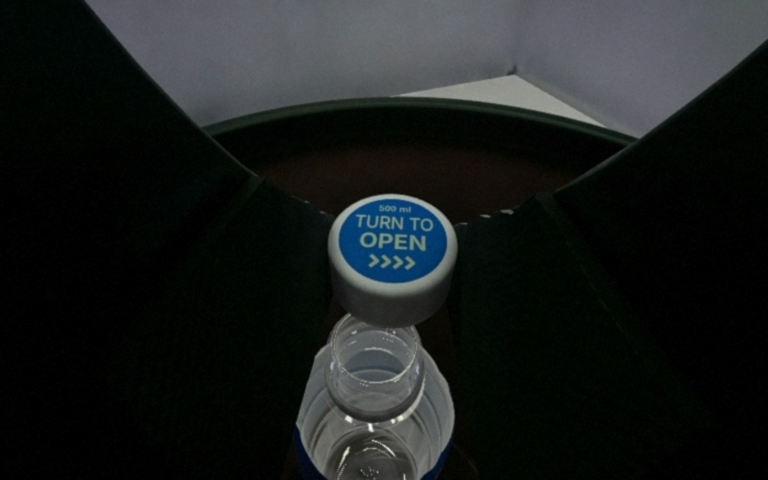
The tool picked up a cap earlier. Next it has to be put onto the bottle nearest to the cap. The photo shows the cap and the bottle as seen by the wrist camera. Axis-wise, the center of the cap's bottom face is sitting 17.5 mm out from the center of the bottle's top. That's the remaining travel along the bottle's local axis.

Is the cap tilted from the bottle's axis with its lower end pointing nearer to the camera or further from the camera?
Further
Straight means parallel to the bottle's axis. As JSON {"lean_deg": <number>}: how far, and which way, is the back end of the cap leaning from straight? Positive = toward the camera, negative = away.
{"lean_deg": 5}
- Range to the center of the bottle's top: 10.3 cm
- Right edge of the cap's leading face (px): (450, 276)
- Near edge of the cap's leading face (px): (388, 328)
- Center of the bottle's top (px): (375, 341)
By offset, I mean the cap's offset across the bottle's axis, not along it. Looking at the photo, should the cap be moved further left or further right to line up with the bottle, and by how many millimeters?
Further left, 3.1 mm
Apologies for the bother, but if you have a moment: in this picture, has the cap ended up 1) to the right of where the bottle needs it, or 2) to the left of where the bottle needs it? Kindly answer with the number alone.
1
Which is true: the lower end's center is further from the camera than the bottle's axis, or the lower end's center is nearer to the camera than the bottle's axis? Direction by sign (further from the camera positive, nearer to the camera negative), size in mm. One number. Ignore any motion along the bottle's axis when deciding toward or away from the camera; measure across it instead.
10.2
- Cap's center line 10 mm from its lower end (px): (392, 250)
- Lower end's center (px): (390, 273)
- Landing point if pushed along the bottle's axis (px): (388, 310)
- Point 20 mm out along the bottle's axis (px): (376, 299)
